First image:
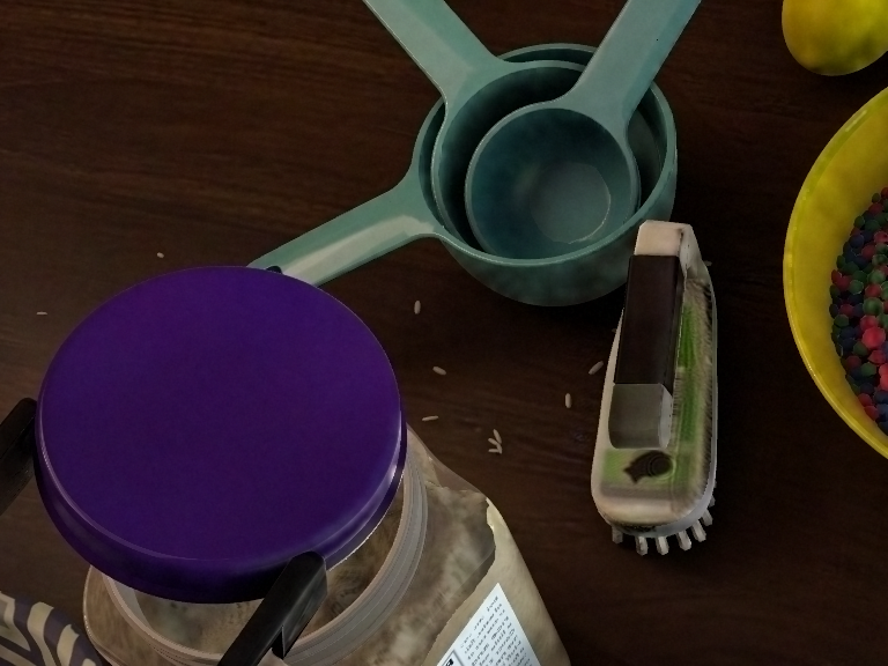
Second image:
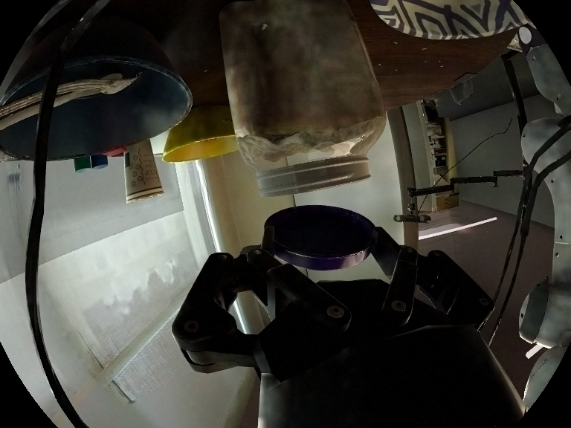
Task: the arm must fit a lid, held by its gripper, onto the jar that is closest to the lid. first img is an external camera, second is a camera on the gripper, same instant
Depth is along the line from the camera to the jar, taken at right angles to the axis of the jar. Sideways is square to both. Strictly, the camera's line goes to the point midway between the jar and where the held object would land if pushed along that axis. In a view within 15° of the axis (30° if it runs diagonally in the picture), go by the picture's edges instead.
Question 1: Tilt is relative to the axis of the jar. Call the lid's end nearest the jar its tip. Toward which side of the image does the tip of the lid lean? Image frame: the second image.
Right

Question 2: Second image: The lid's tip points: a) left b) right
b

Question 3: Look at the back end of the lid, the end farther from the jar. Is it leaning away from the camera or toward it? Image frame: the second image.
Away

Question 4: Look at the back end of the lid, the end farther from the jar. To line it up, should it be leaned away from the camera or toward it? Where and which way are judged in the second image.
Toward it

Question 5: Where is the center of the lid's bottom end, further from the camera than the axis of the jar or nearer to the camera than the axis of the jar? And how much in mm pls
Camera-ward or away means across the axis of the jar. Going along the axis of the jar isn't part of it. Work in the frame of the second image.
further, 4.3 mm

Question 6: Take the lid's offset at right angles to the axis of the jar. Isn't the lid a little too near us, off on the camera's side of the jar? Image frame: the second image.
No

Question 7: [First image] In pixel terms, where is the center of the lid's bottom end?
(221, 438)

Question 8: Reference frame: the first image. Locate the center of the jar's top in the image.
(252, 506)

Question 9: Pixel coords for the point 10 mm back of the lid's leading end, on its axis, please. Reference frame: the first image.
(219, 417)

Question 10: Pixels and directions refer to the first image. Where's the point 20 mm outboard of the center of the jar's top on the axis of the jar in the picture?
(229, 474)

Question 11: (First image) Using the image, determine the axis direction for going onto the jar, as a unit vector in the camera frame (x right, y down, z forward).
[0.22, 0.49, 0.84]

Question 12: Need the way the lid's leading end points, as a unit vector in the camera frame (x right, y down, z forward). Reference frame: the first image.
[-0.04, 0.58, 0.82]

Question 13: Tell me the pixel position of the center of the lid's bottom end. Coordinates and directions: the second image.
(321, 224)

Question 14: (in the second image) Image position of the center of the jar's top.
(314, 186)

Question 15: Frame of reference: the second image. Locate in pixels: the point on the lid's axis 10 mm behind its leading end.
(320, 234)

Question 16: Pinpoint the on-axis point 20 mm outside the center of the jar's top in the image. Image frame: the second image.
(318, 211)

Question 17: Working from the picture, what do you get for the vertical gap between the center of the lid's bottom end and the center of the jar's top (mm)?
32.1 mm

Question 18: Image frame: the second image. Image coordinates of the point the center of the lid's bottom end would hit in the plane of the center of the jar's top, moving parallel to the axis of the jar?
(315, 186)

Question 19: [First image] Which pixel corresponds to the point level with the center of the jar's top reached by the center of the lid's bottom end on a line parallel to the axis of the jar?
(258, 492)
